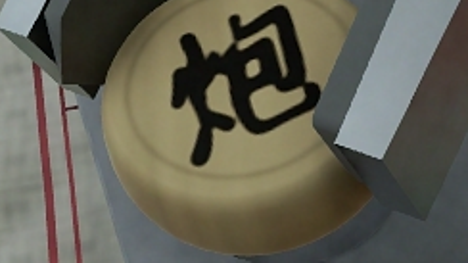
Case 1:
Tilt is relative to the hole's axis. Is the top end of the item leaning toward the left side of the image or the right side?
Left side
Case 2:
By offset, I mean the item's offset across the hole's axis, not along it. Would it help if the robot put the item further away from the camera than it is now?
Yes
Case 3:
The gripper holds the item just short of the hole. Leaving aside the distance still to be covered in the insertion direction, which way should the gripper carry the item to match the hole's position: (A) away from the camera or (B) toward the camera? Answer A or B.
A
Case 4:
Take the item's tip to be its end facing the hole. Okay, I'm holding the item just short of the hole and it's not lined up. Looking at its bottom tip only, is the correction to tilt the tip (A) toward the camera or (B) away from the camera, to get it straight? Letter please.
B
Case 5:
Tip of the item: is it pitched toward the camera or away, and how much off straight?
Toward, 5°
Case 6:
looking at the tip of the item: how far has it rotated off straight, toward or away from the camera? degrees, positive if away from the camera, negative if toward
-5°
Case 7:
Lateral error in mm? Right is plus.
-2.2 mm
